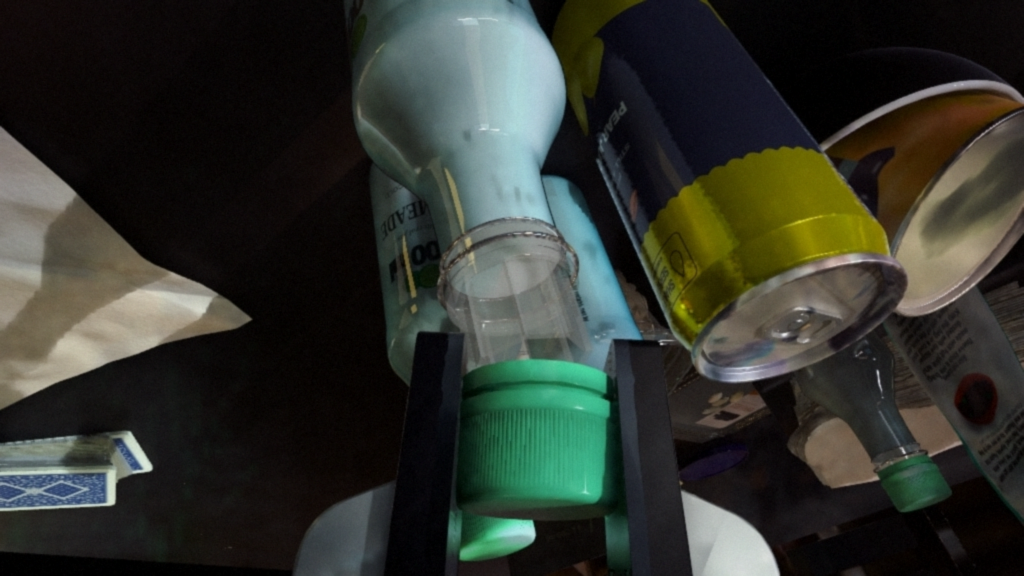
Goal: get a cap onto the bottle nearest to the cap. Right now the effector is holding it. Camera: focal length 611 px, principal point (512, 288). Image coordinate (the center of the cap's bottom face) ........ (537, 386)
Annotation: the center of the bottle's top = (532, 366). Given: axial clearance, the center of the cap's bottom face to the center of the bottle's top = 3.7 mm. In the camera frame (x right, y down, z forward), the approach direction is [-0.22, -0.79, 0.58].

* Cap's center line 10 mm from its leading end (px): (536, 448)
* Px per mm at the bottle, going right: 6.1
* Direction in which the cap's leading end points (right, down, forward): [0.03, -0.89, 0.46]
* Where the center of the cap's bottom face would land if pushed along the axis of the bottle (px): (531, 366)
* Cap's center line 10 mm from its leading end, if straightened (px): (553, 444)

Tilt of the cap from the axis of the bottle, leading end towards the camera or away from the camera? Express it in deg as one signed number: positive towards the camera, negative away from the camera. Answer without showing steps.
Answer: 7
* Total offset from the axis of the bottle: 0.1 mm
